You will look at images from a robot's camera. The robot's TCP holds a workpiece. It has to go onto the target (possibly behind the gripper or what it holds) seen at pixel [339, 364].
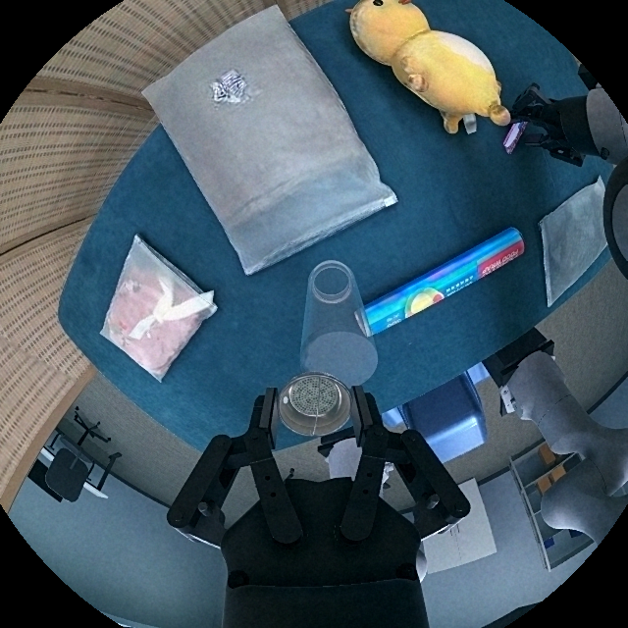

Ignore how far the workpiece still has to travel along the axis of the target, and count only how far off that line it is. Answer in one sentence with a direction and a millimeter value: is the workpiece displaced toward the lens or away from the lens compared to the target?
It is displaced 3.9 mm toward the lens.
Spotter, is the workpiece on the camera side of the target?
Yes
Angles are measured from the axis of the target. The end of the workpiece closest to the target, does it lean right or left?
It leans left.
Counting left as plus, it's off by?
19.8 mm
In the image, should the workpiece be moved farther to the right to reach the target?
Yes
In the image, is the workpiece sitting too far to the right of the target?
No
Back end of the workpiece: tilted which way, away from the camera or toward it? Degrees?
Toward the camera, 16°
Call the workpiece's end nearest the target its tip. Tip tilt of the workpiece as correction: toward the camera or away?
As correction, the tip should be tilted 16° toward the camera.
